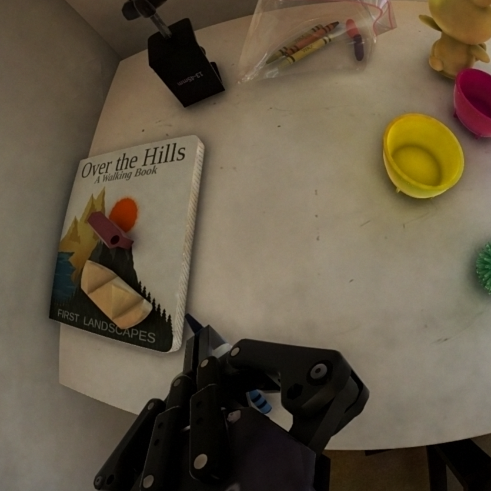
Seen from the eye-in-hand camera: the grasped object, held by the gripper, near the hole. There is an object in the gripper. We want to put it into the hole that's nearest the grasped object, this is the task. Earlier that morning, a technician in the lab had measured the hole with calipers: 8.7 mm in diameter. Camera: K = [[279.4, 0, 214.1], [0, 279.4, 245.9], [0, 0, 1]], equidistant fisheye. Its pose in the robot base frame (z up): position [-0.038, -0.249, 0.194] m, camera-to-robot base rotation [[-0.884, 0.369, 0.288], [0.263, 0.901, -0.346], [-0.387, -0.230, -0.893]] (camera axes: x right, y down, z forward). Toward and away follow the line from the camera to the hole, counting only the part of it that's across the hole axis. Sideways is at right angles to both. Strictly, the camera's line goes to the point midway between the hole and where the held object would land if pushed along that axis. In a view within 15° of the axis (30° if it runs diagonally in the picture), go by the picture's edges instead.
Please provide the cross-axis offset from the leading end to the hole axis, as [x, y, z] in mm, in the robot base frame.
[-1.6, -1.1, -0.7]
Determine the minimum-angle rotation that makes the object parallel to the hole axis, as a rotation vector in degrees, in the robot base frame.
[15, 10, 15]
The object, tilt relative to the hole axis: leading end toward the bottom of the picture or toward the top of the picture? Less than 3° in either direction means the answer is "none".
up
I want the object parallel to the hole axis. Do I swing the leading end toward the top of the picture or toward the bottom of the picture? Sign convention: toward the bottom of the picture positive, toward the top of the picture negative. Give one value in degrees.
8.8
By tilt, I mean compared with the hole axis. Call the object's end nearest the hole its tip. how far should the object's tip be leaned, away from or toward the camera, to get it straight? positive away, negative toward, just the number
+22.2°
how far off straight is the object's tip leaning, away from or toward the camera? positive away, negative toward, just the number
-22.2°
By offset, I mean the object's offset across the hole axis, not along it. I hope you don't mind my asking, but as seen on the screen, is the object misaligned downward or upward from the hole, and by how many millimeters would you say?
Downward, 2 mm
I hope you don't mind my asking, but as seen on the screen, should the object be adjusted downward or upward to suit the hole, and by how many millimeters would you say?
Upward, 2 mm
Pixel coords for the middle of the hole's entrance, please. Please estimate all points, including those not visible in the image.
(115, 240)
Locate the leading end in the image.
(185, 314)
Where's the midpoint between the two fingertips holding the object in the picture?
(208, 341)
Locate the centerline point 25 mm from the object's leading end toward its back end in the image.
(210, 344)
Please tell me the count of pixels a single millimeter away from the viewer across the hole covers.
0.9
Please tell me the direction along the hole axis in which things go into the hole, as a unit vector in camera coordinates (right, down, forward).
[-0.72, -0.54, 0.45]
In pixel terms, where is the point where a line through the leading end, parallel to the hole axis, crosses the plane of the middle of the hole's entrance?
(113, 241)
